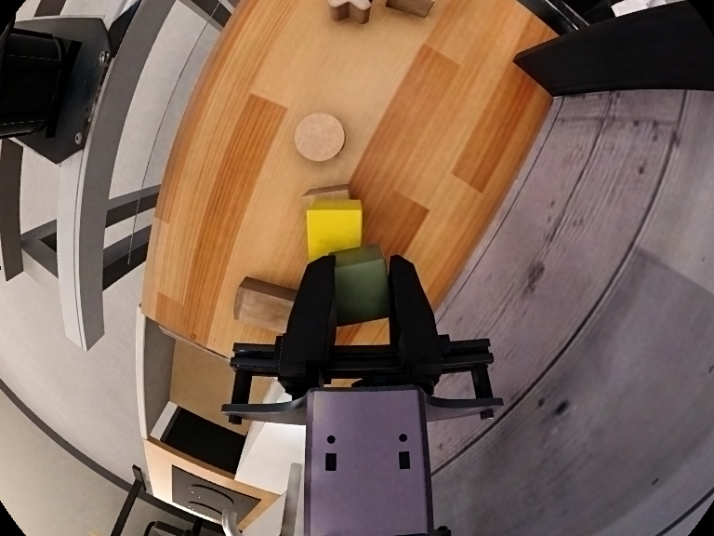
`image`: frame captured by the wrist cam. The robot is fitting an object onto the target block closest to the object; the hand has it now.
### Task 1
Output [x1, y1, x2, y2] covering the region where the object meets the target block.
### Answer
[250, 170, 440, 360]
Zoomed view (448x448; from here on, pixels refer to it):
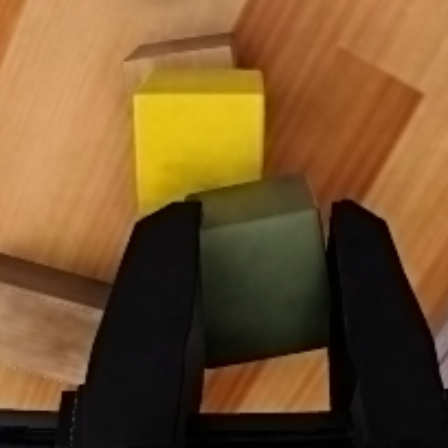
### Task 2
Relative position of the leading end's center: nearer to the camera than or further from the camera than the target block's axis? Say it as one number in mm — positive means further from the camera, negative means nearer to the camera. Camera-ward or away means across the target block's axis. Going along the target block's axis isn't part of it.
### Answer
17.4
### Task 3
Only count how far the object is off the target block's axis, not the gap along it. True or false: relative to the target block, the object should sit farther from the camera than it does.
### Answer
False
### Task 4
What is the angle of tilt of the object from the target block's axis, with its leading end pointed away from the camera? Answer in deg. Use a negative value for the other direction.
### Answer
4.0
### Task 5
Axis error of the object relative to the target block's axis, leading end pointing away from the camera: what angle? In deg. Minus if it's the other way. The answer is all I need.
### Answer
4.0
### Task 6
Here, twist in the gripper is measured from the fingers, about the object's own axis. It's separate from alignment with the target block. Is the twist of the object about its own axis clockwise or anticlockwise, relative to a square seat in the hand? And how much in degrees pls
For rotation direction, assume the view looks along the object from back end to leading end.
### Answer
10.1° anticlockwise
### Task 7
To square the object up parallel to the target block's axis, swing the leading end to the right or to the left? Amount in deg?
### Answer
0.3° left
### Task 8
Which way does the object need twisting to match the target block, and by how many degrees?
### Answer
Clockwise, 11.1°
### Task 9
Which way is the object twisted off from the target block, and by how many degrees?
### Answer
Counterclockwise, 11.1°
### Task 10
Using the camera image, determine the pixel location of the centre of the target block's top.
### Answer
(199, 157)
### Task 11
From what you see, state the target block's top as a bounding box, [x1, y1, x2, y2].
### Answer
[131, 92, 265, 219]
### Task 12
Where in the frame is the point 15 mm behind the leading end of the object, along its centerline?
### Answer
(258, 269)
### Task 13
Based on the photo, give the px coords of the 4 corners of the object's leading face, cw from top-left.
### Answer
(182, 192), (306, 169), (326, 290), (210, 311)
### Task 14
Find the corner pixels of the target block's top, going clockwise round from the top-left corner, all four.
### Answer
(131, 93), (265, 92), (263, 219), (137, 219)
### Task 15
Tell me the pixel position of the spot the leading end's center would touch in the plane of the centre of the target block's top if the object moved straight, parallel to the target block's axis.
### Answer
(256, 236)
